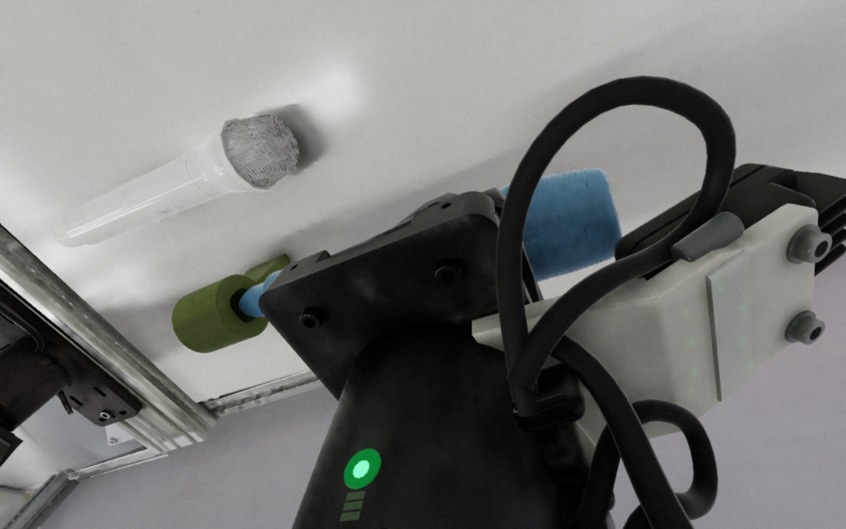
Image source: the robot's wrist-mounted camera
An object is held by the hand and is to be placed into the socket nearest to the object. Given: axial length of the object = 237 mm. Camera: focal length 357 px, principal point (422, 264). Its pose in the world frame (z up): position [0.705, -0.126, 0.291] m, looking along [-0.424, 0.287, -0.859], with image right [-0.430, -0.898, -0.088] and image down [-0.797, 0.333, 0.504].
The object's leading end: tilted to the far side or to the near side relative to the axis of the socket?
Far side
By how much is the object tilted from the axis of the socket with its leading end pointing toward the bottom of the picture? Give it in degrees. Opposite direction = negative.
-5
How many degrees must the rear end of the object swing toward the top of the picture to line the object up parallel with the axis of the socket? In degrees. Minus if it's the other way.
5
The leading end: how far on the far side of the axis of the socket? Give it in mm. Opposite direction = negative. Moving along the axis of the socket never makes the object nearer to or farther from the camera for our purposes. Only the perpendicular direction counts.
0
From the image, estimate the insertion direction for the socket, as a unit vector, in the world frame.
[0.00, 1.00, 0.00]
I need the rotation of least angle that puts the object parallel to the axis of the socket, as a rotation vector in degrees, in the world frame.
[13, 0, 0]
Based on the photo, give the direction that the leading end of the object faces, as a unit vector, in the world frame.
[0.00, 0.97, -0.23]
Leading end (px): (249, 303)
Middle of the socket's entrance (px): (245, 305)
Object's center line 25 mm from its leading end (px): (272, 297)
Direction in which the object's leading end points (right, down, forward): [-0.86, 0.21, 0.47]
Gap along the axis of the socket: 4 mm
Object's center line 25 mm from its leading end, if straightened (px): (276, 292)
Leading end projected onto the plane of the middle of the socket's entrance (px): (245, 304)
